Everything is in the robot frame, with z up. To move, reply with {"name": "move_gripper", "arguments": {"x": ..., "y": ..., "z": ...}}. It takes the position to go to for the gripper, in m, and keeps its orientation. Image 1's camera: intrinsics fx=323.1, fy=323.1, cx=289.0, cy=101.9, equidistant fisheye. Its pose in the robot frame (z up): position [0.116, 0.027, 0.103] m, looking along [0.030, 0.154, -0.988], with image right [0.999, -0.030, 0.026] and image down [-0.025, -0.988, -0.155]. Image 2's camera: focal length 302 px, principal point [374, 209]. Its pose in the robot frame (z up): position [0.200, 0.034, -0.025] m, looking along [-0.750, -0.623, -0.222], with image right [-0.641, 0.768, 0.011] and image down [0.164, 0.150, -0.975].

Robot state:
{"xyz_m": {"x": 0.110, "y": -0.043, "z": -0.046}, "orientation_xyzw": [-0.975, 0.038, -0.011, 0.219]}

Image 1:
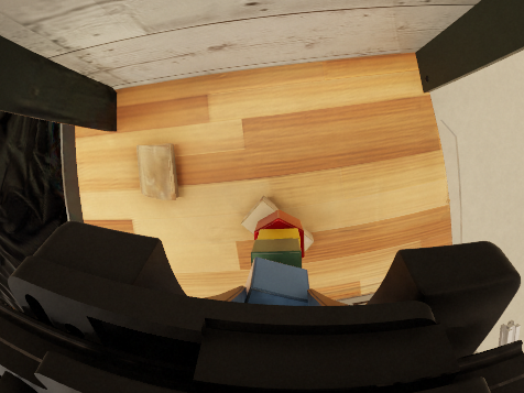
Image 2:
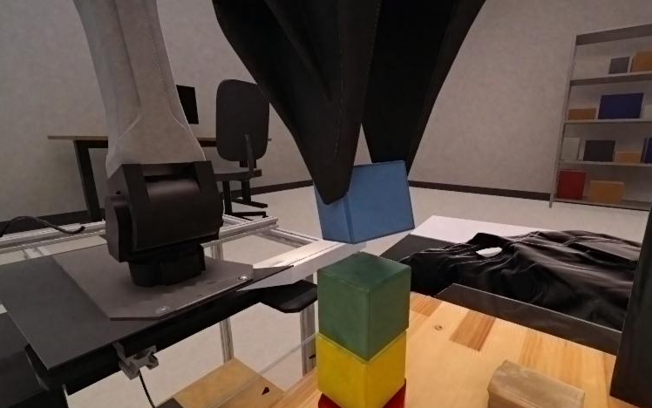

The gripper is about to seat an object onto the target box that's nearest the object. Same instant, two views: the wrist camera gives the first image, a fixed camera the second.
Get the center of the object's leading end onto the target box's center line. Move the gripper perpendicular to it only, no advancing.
{"name": "move_gripper", "arguments": {"x": 0.112, "y": -0.043, "z": -0.046}}
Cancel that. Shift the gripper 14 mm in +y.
{"name": "move_gripper", "arguments": {"x": 0.110, "y": -0.029, "z": -0.046}}
